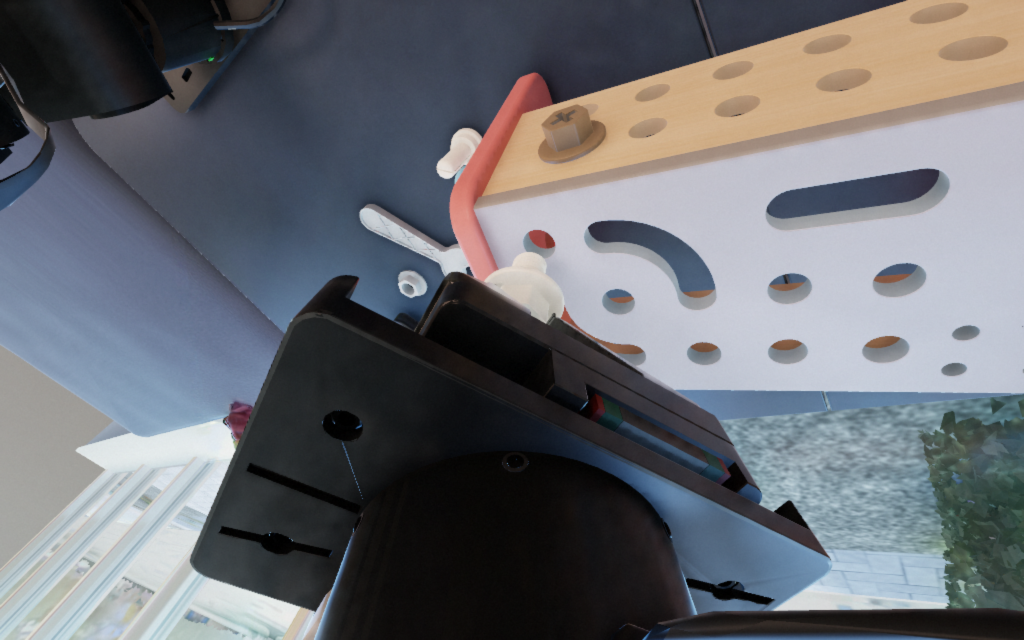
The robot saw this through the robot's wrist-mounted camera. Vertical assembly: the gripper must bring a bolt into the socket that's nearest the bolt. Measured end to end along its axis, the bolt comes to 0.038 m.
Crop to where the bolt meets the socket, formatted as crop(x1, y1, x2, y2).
crop(480, 190, 610, 320)
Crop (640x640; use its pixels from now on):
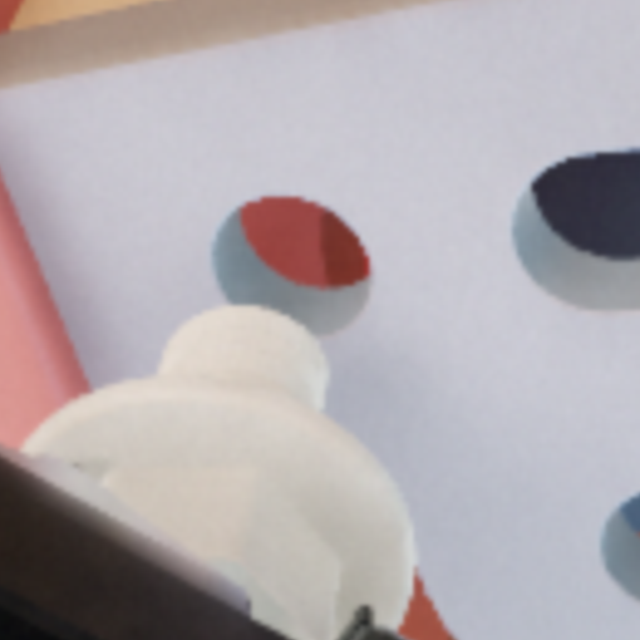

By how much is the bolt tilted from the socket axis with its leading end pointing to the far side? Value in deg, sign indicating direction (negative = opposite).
+3

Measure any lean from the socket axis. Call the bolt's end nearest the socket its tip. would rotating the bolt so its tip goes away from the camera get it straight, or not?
no

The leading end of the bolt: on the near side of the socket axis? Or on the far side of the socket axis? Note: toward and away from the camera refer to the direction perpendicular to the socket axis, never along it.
near side

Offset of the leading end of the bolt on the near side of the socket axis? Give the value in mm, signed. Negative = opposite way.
+3

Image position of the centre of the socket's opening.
[291, 269]

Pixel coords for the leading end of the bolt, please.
[252, 359]

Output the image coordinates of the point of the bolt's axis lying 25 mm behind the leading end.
[211, 544]

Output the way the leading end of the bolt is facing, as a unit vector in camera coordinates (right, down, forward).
[0.16, -0.67, 0.72]

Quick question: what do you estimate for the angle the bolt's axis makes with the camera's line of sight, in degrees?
36°

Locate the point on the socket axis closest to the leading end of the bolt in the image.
[236, 381]

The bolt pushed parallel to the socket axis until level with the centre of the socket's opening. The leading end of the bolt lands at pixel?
[307, 247]

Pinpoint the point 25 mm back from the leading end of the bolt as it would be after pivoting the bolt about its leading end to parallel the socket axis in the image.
[166, 537]
